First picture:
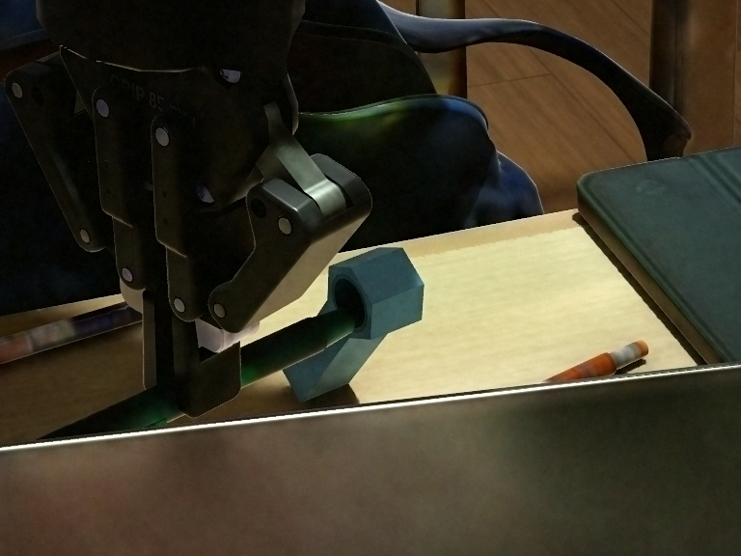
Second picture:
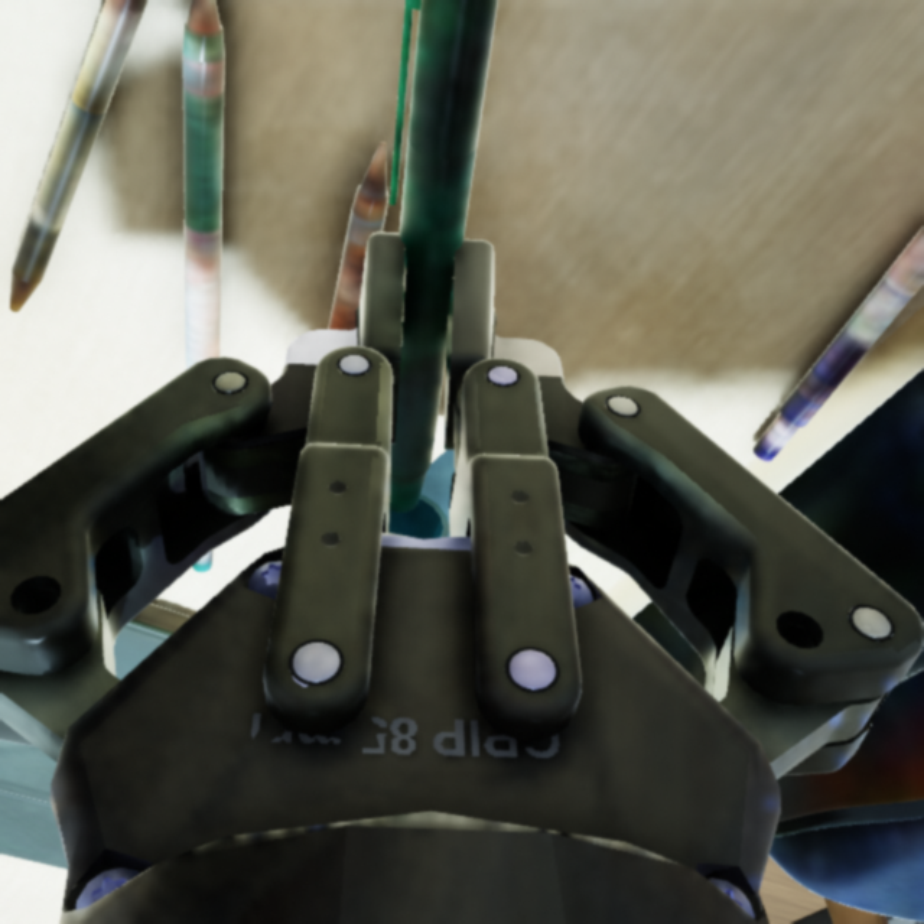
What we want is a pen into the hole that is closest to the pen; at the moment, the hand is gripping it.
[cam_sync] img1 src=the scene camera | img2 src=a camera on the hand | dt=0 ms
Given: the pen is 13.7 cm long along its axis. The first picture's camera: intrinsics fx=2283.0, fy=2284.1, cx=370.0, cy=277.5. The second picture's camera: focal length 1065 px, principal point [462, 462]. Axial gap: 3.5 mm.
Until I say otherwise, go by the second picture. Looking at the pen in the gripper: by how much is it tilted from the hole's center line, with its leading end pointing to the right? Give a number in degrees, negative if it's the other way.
7.5

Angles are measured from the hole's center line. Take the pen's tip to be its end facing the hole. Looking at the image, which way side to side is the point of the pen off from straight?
Right

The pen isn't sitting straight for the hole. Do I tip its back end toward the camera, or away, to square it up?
Away

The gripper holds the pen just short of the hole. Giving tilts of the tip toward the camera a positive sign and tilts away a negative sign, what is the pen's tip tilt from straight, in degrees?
-5.7°

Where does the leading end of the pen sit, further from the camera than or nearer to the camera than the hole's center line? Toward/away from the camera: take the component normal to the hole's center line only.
Further

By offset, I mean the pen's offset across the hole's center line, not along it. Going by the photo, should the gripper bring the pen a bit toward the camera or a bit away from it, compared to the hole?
A bit toward the camera, 3.1 mm.
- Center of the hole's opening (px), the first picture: [349, 303]
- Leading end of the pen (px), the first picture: [345, 320]
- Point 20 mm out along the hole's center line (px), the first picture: [298, 323]
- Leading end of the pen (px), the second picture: [400, 498]
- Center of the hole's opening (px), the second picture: [408, 522]
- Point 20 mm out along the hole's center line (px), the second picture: [428, 463]
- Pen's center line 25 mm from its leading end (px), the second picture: [409, 426]
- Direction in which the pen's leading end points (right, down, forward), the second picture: [-0.12, 0.66, 0.74]
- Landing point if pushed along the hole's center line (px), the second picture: [397, 508]
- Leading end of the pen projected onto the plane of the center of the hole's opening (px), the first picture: [354, 316]

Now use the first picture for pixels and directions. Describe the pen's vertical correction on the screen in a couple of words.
Move it up

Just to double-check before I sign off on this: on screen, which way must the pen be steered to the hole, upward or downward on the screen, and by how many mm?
Upward, 4.7 mm
